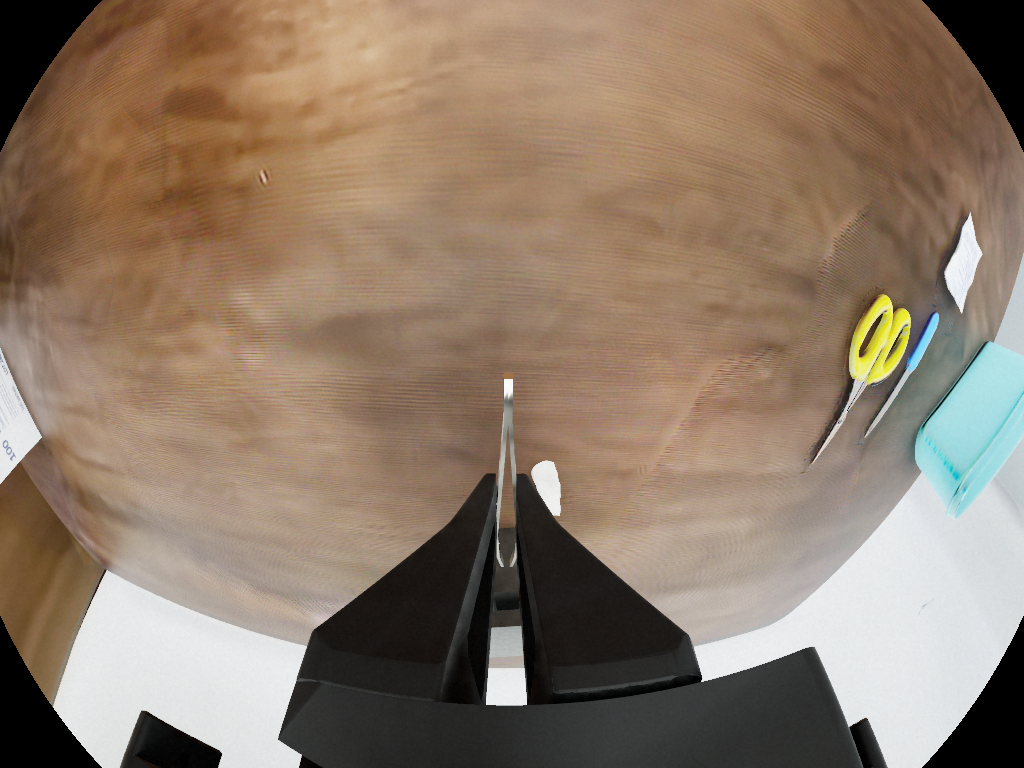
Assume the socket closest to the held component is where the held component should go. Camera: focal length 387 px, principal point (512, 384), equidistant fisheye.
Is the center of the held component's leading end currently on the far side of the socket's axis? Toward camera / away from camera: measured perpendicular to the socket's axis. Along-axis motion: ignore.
yes
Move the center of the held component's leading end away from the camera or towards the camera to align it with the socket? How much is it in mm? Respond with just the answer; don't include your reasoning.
1.4 mm towards
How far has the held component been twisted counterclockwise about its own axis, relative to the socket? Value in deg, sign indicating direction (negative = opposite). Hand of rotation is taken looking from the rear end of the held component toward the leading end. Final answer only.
-2
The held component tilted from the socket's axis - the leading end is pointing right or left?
left
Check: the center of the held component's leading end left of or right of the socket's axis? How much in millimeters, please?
1.9 mm right
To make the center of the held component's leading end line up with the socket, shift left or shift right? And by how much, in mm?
1.9 mm left
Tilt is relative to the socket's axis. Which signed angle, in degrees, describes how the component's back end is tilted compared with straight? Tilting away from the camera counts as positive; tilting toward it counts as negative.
-2°
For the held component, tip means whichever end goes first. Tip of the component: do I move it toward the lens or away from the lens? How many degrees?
Toward the lens, 2°
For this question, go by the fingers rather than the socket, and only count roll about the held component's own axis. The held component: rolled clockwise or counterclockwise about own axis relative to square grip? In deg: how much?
1° counterclockwise
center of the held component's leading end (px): (506, 563)
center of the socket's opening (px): (506, 600)
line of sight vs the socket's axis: 25°
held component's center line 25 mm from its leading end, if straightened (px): (502, 525)
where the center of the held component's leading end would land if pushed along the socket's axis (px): (510, 597)
